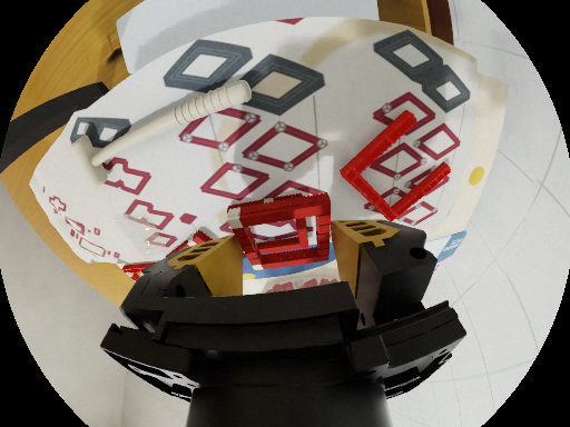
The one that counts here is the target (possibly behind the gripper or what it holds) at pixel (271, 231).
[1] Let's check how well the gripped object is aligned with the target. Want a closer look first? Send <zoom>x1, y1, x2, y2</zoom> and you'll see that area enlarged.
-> <zoom>150, 80, 360, 290</zoom>
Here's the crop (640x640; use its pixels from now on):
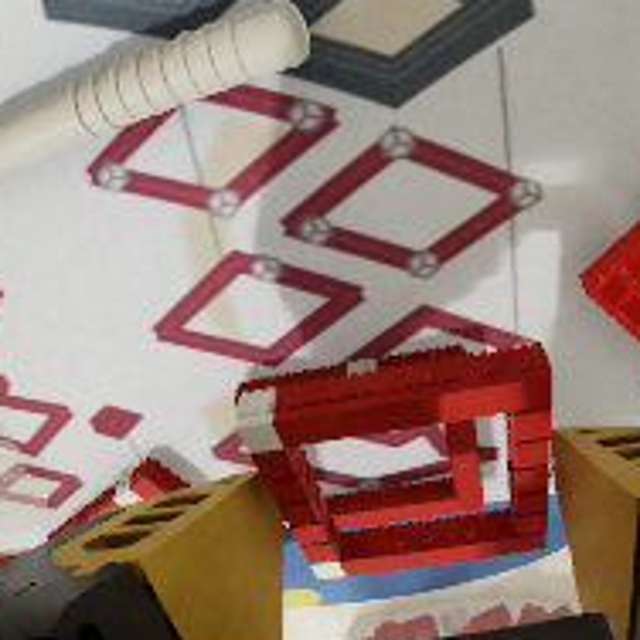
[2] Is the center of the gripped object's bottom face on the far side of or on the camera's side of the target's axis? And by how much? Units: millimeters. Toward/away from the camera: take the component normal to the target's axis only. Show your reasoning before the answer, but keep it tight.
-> Leading end at [411, 468], target at [369, 462]
Gap along the axis ≈ 21.7 mm
Pushed straight on, it lands at [406, 400]
Its miss has a component of 60.4 px towards the camera
Scale that way ≈ 2.89 px/mm
Offset = 60.4 / 2.89 = 20.9 mm
Answer: Camera's side, 20.9 mm
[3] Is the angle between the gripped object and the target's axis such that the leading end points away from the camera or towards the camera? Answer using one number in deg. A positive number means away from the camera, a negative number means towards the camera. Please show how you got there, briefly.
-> If it were straight, the gripped object would be seen about 48° from end-on
It's seen about 51° from end-on
Its tail end leans 51 - 48 = 3° away from the camera, so its leading end points towards the camera
Answer: -3
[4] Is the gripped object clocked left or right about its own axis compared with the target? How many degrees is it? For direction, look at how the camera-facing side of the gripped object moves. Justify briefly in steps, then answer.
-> Across its leading end, its midline runs from [282, 484] to [544, 449]
Matched to the target, that would run from [283, 485] to [544, 448]
So it's rolled about 1° right
Answer: Right, 1 deg
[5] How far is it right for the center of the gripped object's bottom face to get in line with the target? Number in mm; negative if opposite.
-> -9.5
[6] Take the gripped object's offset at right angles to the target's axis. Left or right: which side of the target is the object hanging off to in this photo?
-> right
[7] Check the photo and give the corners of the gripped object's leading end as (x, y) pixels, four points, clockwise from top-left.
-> [234, 386], [545, 340], [542, 526], [318, 554]
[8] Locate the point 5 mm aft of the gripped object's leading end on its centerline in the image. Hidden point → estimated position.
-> [412, 487]
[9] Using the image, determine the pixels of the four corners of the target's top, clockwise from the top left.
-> [231, 403], [466, 363], [486, 509], [297, 536]
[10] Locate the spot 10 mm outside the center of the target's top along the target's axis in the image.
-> [370, 491]
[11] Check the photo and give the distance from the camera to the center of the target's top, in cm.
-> 15.9 cm
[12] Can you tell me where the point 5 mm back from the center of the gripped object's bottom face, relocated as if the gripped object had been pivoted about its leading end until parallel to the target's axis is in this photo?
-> [412, 486]
